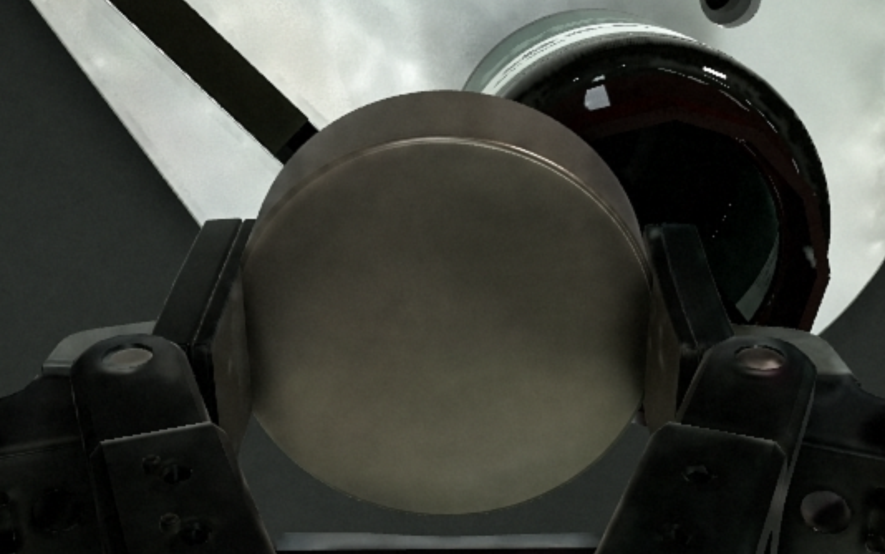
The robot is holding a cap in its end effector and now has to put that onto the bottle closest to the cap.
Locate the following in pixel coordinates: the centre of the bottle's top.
(666, 272)

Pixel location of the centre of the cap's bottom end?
(447, 278)

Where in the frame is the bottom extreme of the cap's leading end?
(449, 445)

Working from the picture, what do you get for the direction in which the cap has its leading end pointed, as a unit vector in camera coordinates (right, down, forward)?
[0.00, -0.43, 0.90]

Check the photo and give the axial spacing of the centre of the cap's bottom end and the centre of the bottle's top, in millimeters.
9.5

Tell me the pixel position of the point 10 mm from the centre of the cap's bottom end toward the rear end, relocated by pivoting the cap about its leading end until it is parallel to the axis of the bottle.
(447, 297)

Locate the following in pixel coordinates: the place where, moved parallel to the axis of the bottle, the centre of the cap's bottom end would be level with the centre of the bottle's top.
(447, 262)

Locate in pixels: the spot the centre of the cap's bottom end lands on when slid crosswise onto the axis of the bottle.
(677, 289)

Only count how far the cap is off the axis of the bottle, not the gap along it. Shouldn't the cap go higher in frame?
No

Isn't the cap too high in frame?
Yes

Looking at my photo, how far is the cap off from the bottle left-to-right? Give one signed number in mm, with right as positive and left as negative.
-31.9 mm

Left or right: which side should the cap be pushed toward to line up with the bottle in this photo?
right

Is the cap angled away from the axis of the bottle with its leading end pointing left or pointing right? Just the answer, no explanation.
Right

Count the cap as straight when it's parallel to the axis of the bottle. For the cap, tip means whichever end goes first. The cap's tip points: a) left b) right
b

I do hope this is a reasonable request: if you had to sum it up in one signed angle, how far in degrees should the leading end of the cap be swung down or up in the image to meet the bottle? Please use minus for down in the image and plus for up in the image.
-12°

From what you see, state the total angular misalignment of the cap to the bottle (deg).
12

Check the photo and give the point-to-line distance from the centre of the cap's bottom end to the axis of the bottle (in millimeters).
31.9
